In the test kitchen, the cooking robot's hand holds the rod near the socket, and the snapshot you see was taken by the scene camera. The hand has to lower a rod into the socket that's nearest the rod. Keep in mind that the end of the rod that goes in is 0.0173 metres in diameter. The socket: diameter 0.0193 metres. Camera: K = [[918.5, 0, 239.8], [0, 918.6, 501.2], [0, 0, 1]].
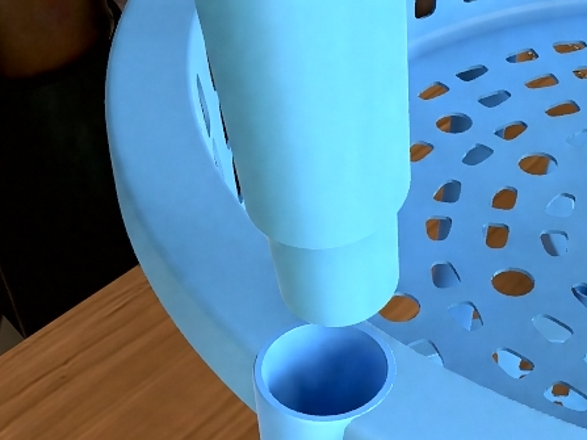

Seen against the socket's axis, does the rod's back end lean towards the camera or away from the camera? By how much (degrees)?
8° towards

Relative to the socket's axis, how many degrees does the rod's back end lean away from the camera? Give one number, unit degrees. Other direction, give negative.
-8

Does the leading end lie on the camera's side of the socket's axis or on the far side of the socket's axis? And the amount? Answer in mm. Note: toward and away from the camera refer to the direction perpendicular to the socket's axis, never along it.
1.7 mm to the far side

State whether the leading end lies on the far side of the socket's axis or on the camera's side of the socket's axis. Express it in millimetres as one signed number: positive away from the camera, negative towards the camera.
1.7

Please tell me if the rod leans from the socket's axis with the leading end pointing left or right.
Right

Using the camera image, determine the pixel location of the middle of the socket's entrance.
[324, 367]

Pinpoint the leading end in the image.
[338, 281]

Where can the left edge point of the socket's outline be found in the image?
[262, 368]

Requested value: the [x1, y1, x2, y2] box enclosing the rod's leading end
[280, 235, 399, 329]

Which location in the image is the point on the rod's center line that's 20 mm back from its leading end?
[324, 176]

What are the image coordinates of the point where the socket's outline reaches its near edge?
[324, 414]

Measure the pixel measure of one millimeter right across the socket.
6.3

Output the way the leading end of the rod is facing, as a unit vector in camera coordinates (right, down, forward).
[0.18, 0.45, 0.87]

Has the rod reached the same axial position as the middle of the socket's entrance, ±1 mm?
No

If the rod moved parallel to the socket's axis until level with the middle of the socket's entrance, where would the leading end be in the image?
[338, 359]
